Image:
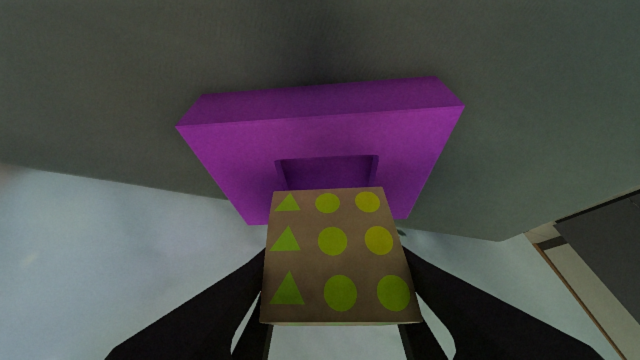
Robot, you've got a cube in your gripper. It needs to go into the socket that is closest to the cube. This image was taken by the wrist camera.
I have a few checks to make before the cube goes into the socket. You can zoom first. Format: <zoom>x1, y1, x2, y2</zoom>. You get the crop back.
<zoom>240, 100, 500, 360</zoom>
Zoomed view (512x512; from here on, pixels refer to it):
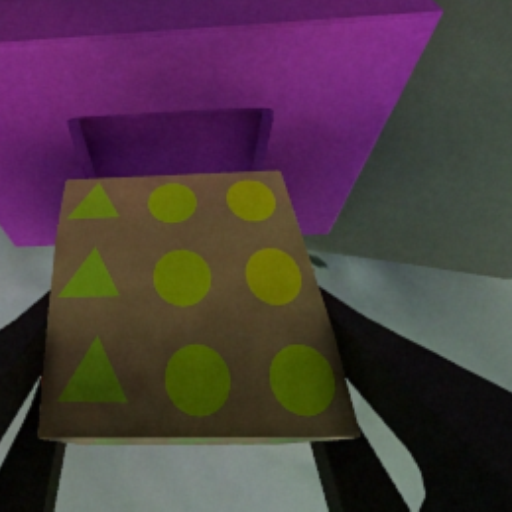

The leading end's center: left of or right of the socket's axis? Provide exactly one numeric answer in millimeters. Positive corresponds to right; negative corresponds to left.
0.3

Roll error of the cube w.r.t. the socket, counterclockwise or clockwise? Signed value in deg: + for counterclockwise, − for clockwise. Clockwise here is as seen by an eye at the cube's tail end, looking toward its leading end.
0

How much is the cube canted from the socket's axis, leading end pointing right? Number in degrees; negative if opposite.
0

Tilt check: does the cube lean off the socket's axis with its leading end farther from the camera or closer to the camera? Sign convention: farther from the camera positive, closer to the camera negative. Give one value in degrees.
-3

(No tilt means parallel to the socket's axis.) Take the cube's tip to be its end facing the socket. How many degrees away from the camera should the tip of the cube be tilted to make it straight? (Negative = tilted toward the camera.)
3°
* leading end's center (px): [176, 225]
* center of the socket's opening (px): [173, 177]
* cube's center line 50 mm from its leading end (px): [182, 412]
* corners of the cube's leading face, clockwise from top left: [65, 179], [282, 169], [254, 258], [104, 263]
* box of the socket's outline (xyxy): [63, 105, 276, 226]
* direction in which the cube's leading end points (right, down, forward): [0.00, -0.79, 0.61]
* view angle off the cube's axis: 62°
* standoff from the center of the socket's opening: 19.7 mm
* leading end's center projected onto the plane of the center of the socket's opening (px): [173, 177]
